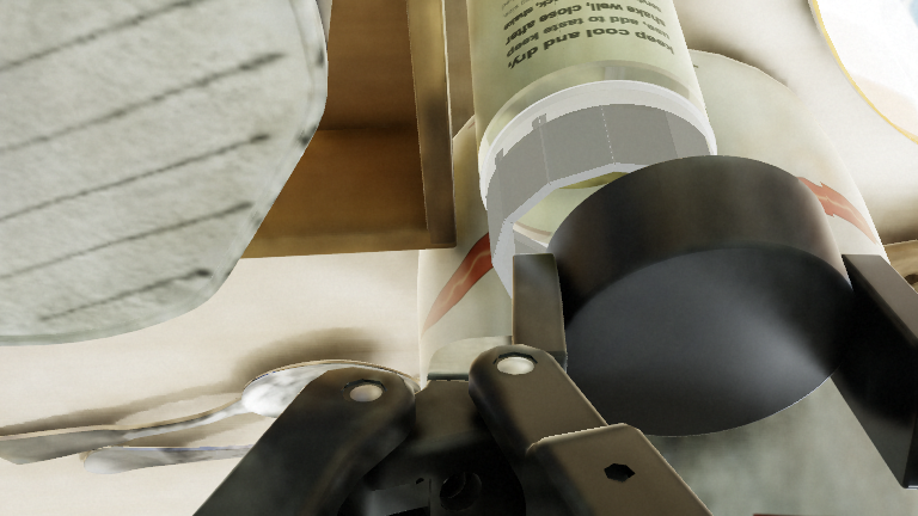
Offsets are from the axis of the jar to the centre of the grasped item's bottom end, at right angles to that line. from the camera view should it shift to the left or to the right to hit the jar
to the left
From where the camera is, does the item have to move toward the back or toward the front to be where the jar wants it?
back
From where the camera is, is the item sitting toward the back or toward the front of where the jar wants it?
front
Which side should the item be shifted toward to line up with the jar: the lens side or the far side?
the far side
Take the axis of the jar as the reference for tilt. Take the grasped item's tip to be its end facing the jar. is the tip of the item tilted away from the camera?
yes
